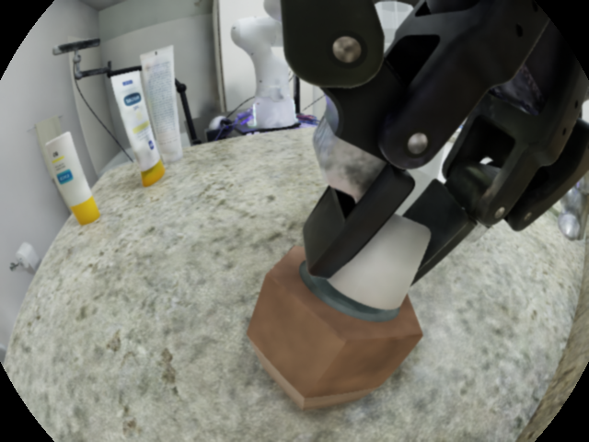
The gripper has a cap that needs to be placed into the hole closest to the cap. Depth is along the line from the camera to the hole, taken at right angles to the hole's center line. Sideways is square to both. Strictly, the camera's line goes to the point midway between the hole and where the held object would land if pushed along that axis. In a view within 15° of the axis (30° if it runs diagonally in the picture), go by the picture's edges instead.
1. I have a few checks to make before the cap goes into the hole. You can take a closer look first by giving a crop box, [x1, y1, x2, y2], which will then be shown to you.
[250, 140, 440, 330]
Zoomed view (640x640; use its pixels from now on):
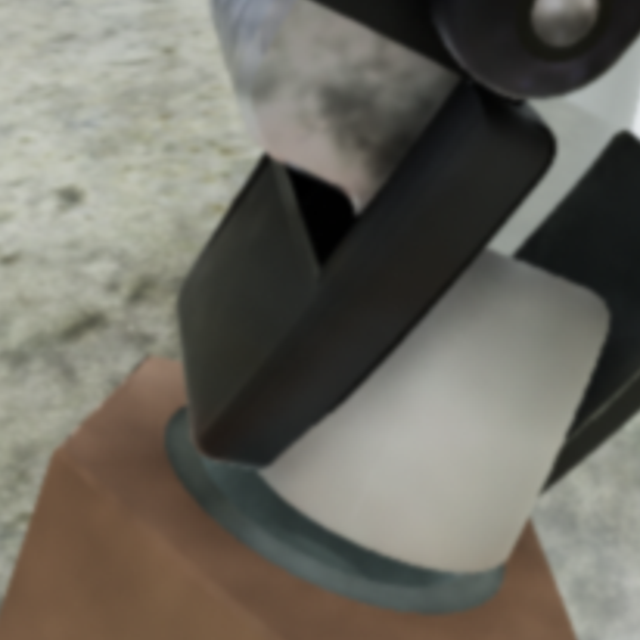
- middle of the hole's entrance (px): (341, 490)
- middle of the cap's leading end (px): (381, 495)
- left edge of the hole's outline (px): (211, 422)
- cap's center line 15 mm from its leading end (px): (446, 346)
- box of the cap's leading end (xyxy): [249, 431, 508, 574]
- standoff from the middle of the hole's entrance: 2.8 mm
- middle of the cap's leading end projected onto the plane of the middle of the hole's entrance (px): (368, 519)
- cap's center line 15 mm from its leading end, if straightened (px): (453, 351)

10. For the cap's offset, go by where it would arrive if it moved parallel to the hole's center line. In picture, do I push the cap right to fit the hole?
No

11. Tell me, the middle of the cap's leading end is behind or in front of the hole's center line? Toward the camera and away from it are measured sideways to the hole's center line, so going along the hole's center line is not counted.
in front

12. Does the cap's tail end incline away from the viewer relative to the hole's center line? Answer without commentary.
yes

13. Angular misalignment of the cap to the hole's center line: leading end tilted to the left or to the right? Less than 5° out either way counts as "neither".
neither
